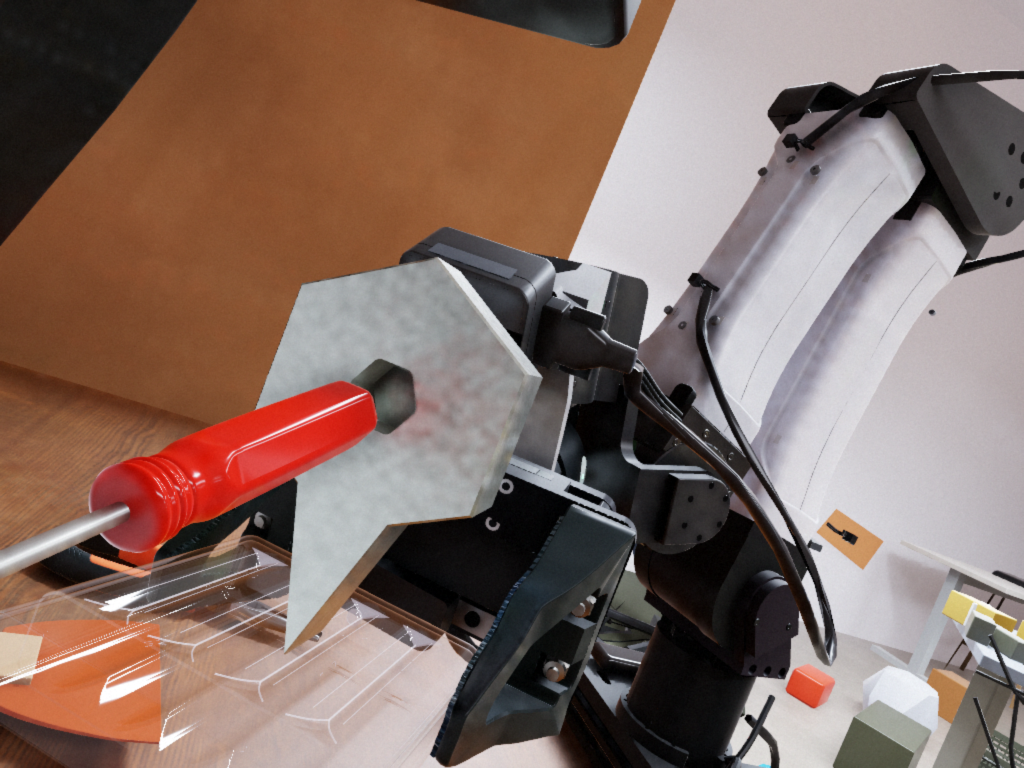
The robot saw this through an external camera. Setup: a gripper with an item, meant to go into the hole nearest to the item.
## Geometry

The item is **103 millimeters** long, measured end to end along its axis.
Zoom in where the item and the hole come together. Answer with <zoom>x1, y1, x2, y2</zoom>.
<zoom>220, 250, 550, 580</zoom>
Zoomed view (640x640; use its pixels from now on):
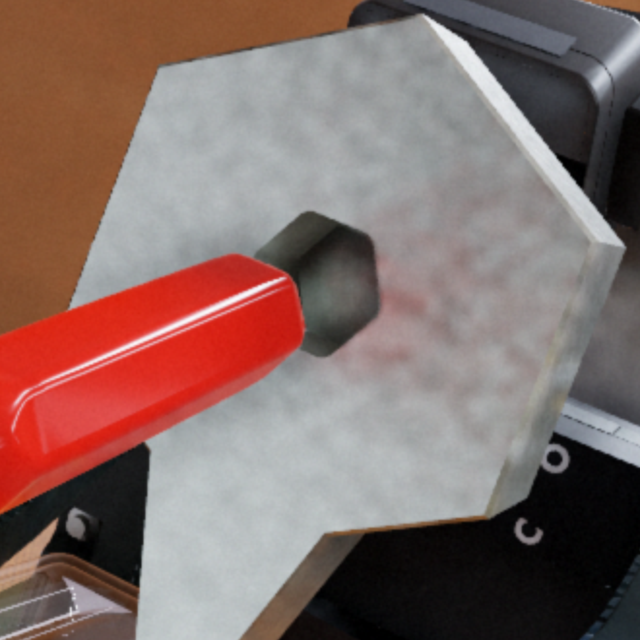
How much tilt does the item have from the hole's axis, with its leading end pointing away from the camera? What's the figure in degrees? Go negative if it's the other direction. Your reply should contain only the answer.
-4
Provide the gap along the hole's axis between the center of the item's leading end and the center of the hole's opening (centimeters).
1.03
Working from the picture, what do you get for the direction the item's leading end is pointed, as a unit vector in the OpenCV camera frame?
[0.28, -0.18, 0.94]
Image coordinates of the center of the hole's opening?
(315, 284)
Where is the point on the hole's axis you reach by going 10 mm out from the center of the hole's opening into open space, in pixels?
(273, 282)
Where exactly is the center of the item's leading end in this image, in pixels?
(260, 310)
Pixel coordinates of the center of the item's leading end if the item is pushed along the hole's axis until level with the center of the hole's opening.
(304, 309)
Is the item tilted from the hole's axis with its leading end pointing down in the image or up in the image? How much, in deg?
12 degrees up
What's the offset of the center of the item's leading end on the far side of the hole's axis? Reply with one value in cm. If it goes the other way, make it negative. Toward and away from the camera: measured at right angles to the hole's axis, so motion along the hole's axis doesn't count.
0.11
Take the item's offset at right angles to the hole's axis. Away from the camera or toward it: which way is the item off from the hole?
away
